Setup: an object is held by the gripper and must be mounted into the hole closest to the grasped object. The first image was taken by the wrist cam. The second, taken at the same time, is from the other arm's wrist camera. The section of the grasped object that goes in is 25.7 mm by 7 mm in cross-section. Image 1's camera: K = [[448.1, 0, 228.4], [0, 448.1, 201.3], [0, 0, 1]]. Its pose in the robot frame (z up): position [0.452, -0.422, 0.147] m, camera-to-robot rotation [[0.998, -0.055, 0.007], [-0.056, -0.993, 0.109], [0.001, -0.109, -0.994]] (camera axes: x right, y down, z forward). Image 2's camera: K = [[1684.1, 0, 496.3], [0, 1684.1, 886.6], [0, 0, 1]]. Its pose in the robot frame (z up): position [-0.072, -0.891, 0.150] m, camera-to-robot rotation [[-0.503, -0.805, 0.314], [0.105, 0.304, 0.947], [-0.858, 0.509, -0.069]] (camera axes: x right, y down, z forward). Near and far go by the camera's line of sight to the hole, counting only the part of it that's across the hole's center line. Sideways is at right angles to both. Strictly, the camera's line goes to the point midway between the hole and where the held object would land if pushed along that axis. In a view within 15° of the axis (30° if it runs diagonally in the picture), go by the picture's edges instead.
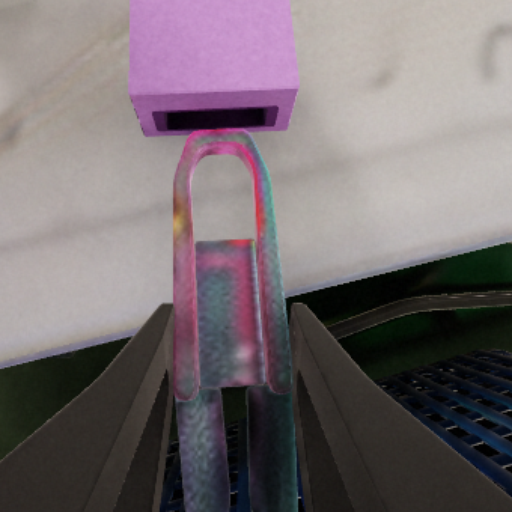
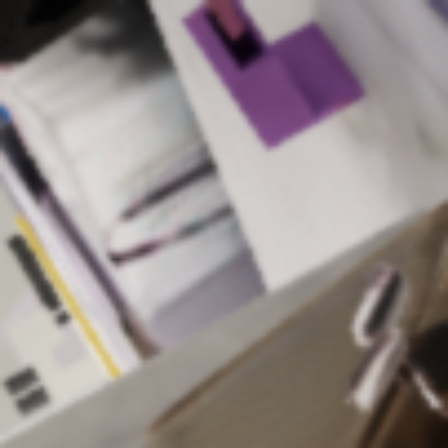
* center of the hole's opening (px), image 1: (215, 119)
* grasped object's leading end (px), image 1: (219, 134)
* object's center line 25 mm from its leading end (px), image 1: (224, 219)
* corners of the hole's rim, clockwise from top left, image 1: (162, 112), (268, 108), (265, 125), (167, 129)
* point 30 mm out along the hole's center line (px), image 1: (221, 222)
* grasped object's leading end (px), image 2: (232, 22)
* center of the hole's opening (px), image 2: (233, 33)
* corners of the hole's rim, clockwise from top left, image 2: (207, 16), (227, 1), (260, 49), (239, 65)
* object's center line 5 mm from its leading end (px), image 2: (226, 13)
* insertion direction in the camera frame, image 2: [0.28, 0.19, 0.94]
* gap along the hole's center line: 4 mm
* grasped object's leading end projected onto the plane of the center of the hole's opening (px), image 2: (236, 29)
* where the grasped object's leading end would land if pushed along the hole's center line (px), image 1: (218, 122)
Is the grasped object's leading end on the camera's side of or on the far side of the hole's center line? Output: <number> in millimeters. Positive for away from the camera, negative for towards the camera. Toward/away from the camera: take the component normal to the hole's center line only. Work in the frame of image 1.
2
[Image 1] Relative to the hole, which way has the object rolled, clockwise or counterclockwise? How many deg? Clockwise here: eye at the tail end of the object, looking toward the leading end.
1.5° clockwise
